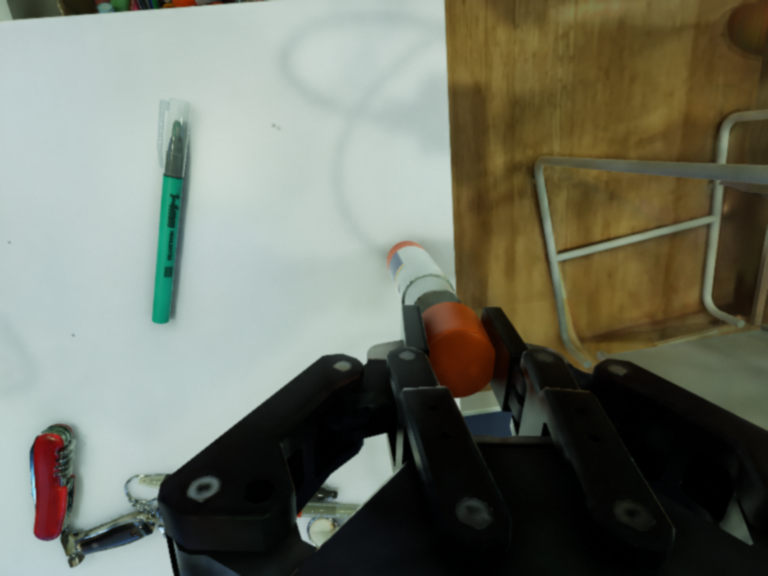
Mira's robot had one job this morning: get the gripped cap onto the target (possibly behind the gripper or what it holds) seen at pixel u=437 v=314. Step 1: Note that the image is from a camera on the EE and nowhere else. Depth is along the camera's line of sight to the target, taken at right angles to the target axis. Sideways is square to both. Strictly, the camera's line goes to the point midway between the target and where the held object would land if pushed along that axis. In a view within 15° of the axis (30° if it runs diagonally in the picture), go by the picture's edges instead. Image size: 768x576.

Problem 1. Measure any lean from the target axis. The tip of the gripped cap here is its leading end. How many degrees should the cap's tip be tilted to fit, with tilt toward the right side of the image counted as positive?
-5°
